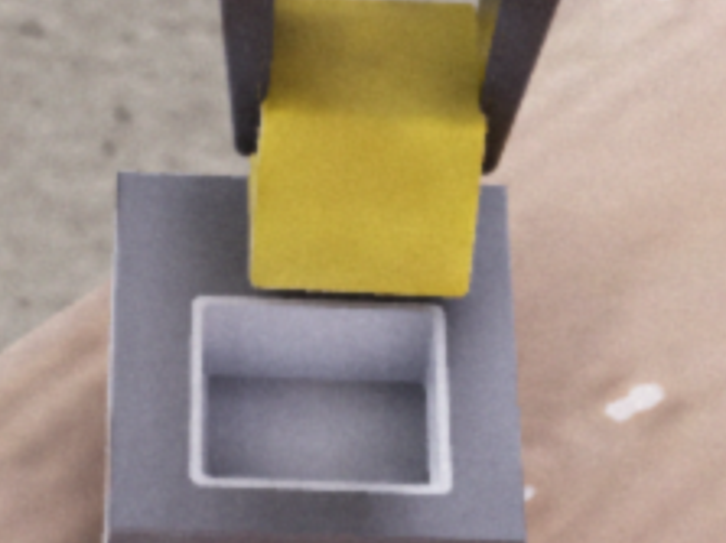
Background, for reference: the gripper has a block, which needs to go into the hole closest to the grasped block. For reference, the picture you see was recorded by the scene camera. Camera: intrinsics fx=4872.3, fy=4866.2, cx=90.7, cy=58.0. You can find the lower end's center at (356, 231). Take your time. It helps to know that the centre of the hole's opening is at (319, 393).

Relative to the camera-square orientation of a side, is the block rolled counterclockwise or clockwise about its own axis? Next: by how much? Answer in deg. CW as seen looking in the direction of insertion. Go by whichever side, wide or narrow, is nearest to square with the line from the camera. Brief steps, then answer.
Across its lower end, its midline runs from (248, 226) to (463, 236)
Square to the camera, that would run from (249, 221) to (463, 241)
So it's rolled about 4° counterclockwise
Answer: counterclockwise, 4 degrees
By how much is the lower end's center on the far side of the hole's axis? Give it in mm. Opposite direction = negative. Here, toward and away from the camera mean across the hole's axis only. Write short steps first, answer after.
Lower end at (356, 231), hole at (319, 393)
Gap along the axis ≈ 5.2 mm
Pushed straight in, it lands at (353, 262)
Its miss has a component of 133.3 px away from the camera
Scale that way ≈ 6.3 px/mm
Offset = 133.3 / 6.3 = 21.2 mm
Answer: +21.2
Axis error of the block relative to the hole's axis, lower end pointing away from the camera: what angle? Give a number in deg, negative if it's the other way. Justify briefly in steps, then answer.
If it were straight, the block would be seen about 45° from end-on
It's seen about 54° from end-on
Its upper end leans 54 - 45 = 9° away from the camera, so its lower end points towards the camera
Answer: -9
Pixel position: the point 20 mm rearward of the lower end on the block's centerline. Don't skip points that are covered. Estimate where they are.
(369, 90)
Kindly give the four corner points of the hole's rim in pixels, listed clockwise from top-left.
(202, 303), (433, 311), (440, 485), (200, 477)
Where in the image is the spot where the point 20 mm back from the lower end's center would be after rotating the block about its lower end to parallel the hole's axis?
(368, 108)
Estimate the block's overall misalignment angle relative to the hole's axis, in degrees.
9 degrees
